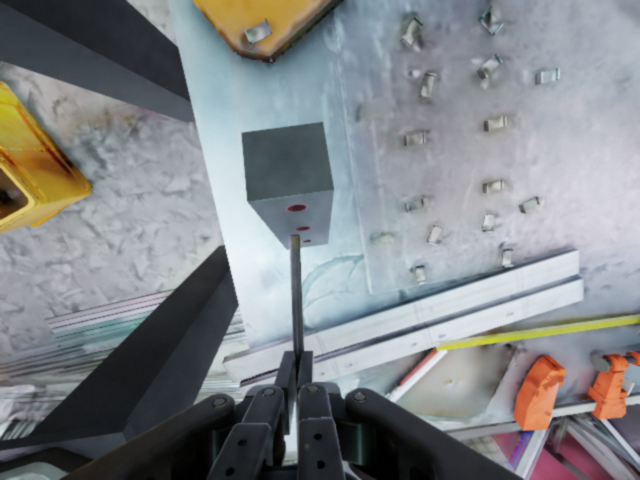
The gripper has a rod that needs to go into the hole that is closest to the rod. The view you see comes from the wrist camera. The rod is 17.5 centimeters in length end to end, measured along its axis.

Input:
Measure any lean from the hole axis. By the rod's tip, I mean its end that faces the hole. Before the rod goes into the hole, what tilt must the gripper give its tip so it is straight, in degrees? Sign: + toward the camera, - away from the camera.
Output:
-14°
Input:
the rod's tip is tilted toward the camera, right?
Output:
yes
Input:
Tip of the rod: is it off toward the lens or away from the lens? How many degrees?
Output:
Toward the lens, 14°
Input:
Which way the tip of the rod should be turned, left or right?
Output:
It should be turned to the left.
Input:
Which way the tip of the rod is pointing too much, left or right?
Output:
It points too much to the right.
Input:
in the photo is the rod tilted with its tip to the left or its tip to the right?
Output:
right
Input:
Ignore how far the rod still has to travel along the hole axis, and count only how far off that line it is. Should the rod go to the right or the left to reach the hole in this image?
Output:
The right
